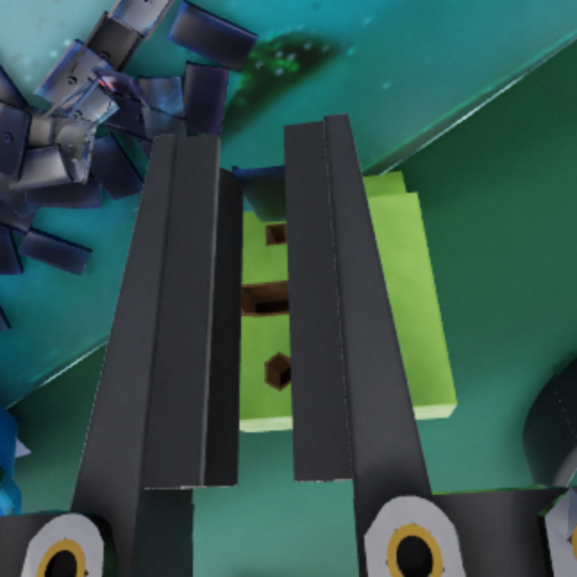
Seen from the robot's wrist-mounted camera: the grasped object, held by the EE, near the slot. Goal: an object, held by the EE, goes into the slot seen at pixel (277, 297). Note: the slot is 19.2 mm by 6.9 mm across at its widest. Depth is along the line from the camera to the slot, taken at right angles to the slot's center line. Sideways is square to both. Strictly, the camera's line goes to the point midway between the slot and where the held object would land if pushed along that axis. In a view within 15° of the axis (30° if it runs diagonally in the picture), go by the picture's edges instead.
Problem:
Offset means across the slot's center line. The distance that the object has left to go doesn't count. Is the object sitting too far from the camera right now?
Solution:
Yes
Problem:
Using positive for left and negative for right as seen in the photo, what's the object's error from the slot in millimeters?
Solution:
-12.8 mm
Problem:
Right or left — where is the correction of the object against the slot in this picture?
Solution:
Left
